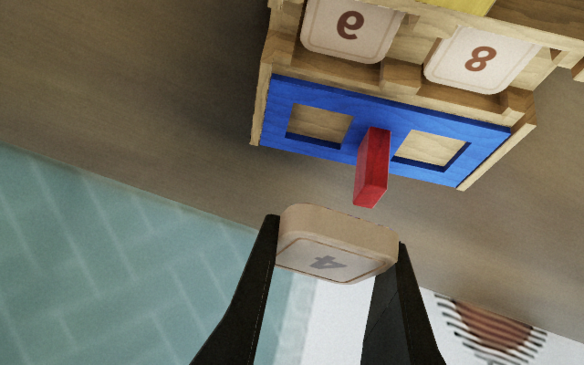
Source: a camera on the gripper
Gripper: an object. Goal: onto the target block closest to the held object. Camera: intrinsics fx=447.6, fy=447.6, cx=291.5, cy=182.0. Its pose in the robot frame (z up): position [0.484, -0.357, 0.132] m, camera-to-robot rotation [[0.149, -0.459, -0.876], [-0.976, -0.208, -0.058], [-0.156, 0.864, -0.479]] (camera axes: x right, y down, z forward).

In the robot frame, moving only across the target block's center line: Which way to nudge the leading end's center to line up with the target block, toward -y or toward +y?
+y
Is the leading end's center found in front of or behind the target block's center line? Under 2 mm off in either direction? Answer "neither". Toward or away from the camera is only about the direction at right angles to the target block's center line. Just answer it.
behind
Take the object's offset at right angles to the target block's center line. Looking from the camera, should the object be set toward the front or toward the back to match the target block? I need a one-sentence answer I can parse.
It should be set toward the front.
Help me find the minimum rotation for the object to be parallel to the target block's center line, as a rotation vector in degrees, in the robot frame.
[0, 1, 0]
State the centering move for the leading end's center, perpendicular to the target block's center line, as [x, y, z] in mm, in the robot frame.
[8.6, 2.7, 0.0]
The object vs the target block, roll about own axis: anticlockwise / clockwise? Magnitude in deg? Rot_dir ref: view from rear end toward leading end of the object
clockwise, 13 degrees
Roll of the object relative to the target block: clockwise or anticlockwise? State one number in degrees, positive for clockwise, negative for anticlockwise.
13
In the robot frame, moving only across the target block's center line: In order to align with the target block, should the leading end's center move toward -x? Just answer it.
no
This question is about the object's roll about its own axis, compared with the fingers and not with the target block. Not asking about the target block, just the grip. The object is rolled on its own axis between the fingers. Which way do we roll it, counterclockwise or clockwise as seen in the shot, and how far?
Counterclockwise, 12°
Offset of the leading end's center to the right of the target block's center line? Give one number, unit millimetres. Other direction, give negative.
1.3
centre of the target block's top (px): (350, 25)
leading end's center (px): (327, 234)
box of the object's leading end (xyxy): [258, 196, 408, 262]
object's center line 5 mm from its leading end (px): (325, 253)
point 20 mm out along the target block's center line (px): (343, 75)
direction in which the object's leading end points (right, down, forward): [0.16, -0.87, 0.47]
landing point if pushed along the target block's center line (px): (351, 48)
